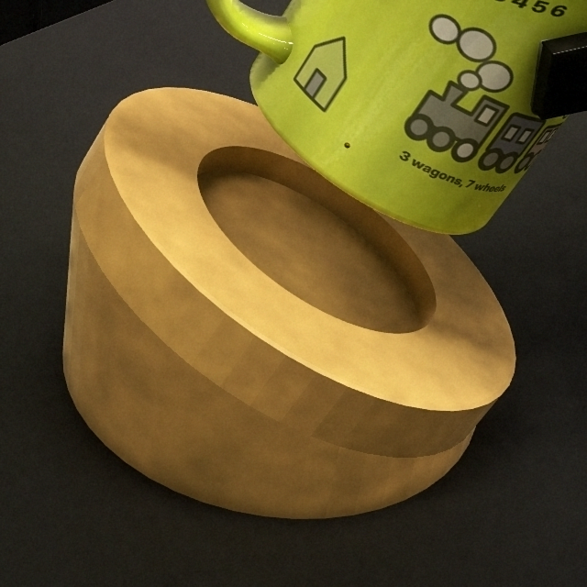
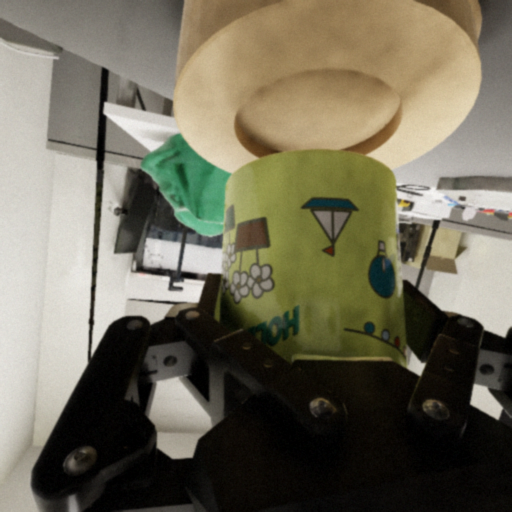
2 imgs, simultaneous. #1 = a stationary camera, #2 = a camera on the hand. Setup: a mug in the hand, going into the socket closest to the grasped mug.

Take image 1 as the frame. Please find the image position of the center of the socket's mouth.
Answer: [319, 235]
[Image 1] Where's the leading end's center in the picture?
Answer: [369, 144]
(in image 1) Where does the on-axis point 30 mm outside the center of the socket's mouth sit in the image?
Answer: [372, 160]
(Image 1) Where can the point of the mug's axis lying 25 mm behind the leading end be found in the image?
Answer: [414, 78]
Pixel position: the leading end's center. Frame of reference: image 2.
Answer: [307, 188]
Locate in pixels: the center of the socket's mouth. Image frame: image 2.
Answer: [314, 130]
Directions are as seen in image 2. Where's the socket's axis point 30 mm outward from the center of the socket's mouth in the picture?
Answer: [315, 182]
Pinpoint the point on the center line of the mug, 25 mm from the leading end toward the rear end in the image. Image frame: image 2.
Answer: [307, 235]
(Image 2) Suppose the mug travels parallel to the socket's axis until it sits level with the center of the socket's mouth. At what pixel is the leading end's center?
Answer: [306, 131]
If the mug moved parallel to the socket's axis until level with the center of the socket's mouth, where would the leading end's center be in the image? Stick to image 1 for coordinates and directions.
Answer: [311, 226]
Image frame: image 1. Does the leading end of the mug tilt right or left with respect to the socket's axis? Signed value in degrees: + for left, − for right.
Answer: -1
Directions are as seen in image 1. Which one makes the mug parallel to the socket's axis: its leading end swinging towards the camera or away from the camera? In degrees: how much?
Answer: 1 deg towards
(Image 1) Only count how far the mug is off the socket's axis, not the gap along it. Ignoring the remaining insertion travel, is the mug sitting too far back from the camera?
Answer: Yes.
